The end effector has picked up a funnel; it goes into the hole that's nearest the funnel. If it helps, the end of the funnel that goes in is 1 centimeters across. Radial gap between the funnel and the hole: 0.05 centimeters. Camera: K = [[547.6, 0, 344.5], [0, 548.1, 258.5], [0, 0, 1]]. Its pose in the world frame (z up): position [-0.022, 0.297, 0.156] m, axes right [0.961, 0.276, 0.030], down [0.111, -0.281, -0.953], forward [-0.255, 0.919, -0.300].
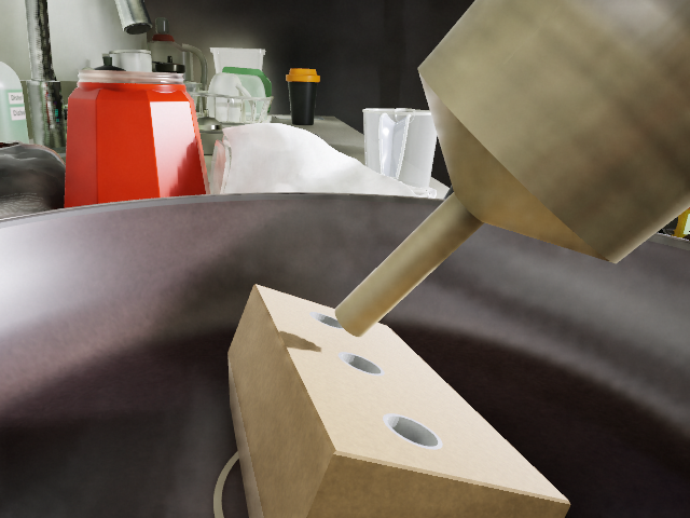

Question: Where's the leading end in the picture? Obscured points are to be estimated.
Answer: [349, 321]
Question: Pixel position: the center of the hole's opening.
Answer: [361, 363]
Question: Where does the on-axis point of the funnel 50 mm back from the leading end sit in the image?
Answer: [494, 183]
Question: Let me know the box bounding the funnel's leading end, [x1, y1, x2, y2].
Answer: [334, 306, 364, 337]
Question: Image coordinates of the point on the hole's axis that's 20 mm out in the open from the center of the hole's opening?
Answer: [390, 292]
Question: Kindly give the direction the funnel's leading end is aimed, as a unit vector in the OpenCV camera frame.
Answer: [-0.64, 0.66, 0.39]
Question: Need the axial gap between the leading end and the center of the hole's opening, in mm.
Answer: 8.9 mm
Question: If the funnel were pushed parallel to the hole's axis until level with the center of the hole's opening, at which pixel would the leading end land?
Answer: [337, 352]
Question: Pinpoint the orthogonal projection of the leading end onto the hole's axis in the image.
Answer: [374, 332]
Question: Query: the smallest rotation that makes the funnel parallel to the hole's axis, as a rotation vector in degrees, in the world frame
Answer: [-11, -22, 10]
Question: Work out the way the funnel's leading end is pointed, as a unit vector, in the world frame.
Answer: [-0.64, -0.01, -0.77]
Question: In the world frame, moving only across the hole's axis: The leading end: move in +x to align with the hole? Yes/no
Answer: yes
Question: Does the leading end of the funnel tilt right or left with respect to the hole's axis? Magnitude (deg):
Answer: left, 22°
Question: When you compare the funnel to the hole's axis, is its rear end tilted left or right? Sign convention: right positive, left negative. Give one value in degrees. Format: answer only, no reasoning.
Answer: 22
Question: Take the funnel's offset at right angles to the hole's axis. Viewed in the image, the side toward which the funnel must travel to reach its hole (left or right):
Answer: Right
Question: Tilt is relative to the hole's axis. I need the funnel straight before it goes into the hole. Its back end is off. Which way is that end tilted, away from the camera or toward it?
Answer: Toward the camera.
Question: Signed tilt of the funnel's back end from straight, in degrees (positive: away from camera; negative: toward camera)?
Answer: -16°
